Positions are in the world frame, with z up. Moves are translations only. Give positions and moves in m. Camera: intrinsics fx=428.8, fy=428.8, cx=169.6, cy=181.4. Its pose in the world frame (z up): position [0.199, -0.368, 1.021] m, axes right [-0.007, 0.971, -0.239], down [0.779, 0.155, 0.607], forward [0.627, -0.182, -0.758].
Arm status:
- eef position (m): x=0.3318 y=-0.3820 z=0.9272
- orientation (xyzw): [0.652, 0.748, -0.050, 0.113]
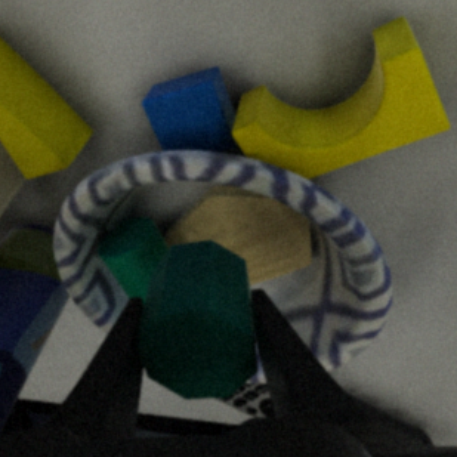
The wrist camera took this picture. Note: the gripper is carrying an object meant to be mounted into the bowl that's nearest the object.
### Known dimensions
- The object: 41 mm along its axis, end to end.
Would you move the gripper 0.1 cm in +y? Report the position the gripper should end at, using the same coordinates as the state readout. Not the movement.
x=0.3318 y=-0.3810 z=0.9272

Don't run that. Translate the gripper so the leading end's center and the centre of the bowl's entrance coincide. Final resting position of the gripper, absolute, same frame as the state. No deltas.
x=0.3529 y=-0.3808 z=0.9180
